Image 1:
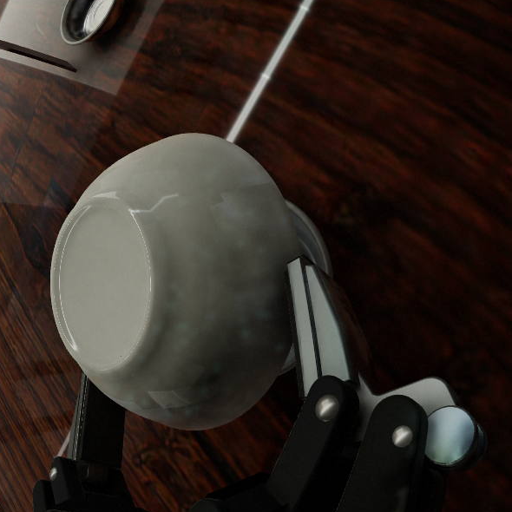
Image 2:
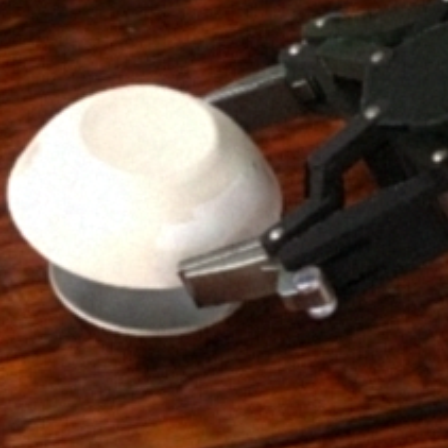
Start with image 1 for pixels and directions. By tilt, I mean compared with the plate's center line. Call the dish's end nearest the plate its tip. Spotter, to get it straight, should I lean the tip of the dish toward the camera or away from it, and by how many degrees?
Away from the camera, 2°
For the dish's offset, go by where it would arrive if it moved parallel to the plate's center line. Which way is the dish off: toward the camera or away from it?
Away from the camera, 5.3 mm.
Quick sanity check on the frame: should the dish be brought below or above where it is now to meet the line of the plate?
Below
